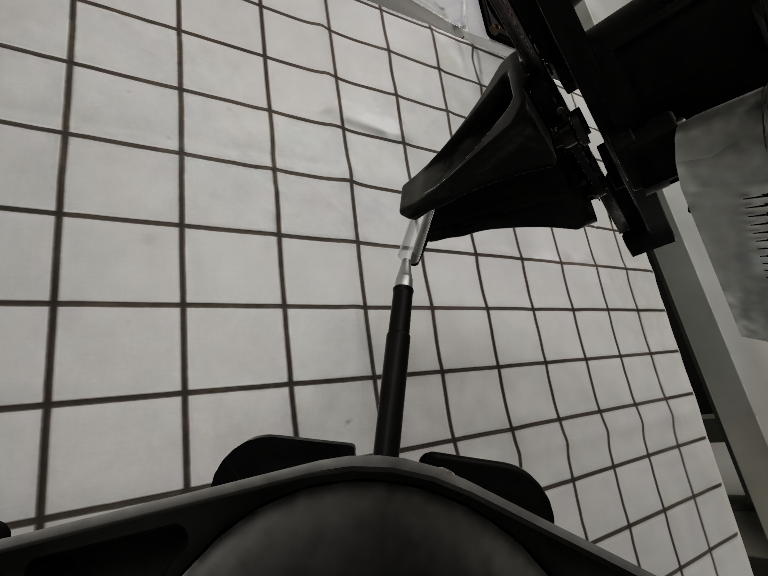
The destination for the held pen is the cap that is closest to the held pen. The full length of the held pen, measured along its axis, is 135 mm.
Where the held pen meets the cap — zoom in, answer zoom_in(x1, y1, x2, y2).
zoom_in(340, 210, 460, 330)
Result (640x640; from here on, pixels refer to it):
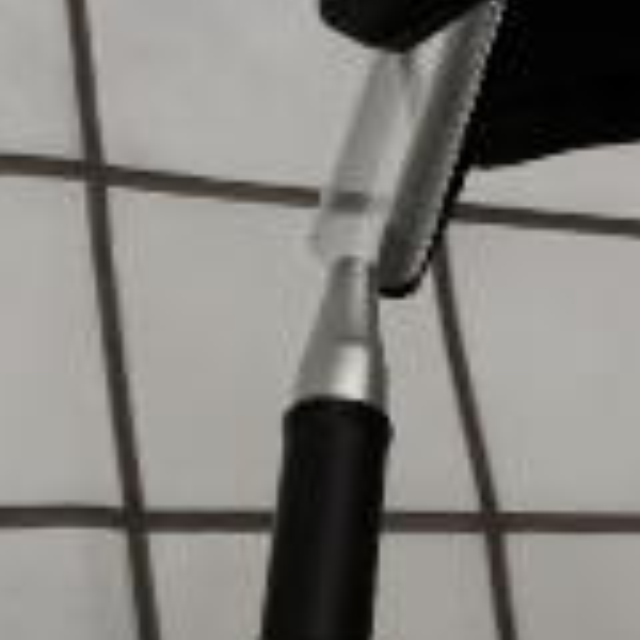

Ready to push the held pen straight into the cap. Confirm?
Not yet. Swing the held pen's back end 10° left and 3° farther from the camera, pivoting on its leading end. Shift the held pen 3.4 mm farther from the camera. Then slide it straight in.

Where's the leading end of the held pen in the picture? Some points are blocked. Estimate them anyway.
(354, 266)

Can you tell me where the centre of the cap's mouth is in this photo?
(364, 252)

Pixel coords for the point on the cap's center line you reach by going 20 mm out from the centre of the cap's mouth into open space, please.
(299, 450)

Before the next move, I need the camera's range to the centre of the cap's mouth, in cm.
20.0 cm

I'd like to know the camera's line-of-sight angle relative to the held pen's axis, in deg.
53°

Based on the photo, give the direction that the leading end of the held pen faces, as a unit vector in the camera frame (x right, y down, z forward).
[0.11, -0.83, 0.54]

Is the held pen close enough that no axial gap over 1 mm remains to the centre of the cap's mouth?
No

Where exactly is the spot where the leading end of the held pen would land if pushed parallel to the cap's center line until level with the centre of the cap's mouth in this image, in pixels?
(367, 227)

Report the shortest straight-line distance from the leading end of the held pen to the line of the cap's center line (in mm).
3.5 mm
